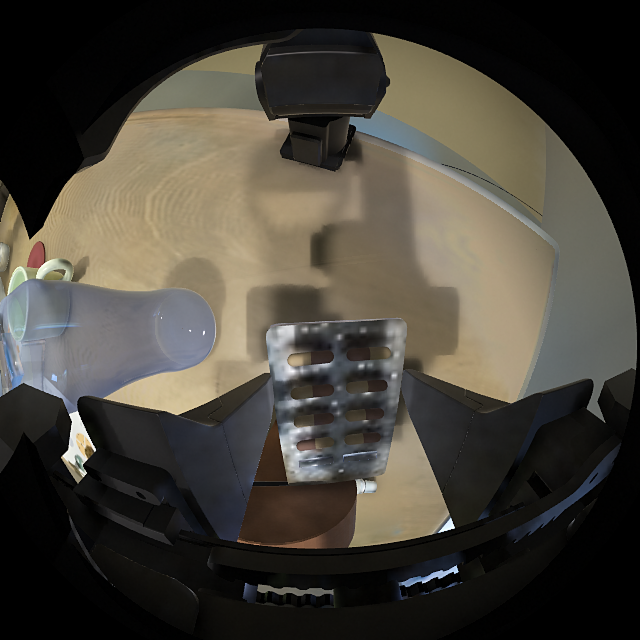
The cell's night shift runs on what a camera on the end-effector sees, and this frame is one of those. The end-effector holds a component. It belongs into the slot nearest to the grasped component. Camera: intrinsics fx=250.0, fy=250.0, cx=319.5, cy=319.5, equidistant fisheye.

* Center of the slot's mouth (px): (276, 484)
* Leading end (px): (337, 481)
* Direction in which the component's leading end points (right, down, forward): [0.03, 0.95, 0.30]
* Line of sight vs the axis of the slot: 51°
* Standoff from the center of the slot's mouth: 2.1 mm
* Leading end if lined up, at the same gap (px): (275, 482)
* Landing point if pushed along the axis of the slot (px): (337, 484)
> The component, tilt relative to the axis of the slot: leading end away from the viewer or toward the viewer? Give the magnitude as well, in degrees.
Away, 15°
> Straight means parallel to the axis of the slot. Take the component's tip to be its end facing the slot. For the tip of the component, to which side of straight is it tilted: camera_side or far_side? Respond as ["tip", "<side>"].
["tip", "far_side"]
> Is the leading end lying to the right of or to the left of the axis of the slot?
Right
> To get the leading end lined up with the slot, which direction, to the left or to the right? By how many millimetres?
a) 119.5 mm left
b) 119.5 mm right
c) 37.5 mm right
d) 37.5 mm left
d
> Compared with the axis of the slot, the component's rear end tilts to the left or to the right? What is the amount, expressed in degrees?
Left, 1°
